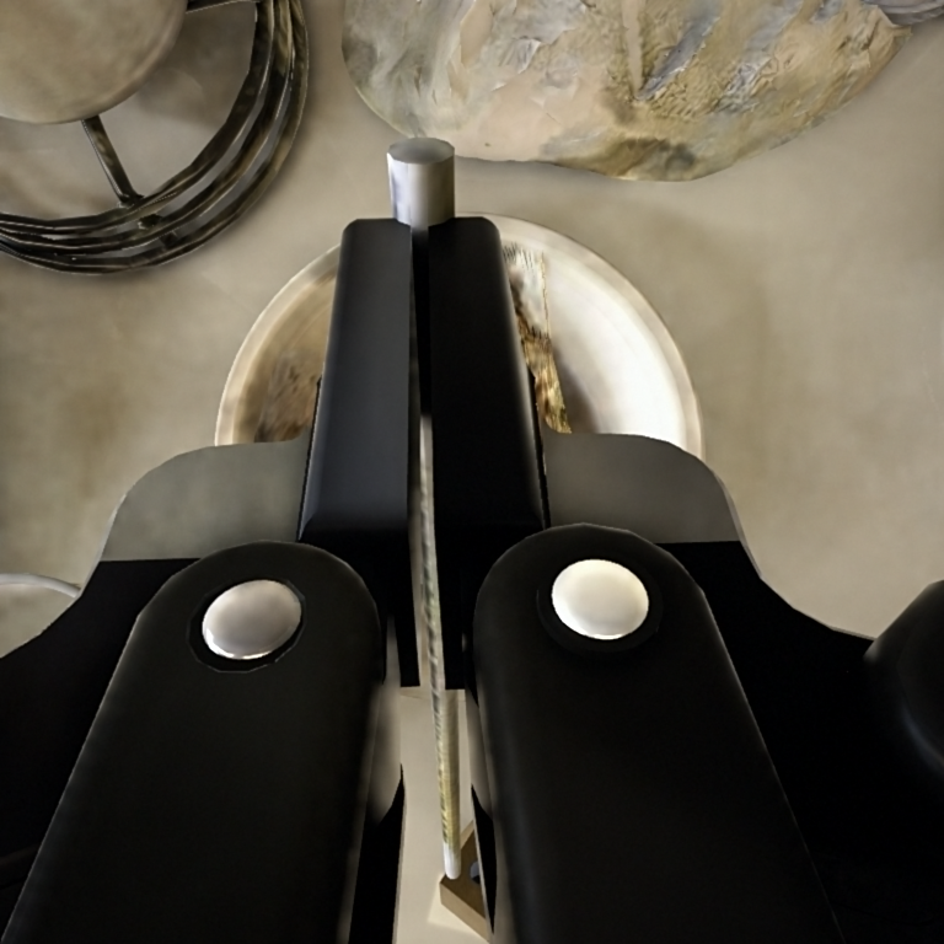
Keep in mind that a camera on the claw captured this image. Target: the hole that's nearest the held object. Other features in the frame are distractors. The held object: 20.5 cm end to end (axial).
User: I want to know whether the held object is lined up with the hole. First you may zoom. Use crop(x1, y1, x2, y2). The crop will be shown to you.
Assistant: crop(390, 810, 520, 940)
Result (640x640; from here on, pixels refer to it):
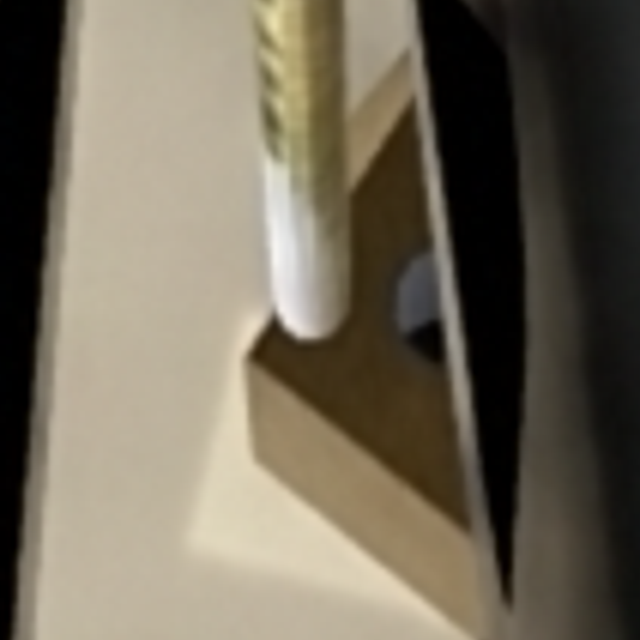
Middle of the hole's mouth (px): [448, 305]
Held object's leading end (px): [312, 297]
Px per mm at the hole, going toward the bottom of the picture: 18.8
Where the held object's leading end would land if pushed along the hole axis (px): [313, 313]
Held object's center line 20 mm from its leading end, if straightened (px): [312, 225]
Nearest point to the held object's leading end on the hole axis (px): [450, 289]
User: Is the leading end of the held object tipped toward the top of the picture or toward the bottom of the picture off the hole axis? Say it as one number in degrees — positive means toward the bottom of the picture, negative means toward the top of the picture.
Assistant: 5
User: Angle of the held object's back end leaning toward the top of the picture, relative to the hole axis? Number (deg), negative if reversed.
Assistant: 5
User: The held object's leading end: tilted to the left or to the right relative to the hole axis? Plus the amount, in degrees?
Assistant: 1 degree right
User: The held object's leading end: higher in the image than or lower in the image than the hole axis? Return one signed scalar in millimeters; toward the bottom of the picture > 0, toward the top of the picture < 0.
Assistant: 0.5
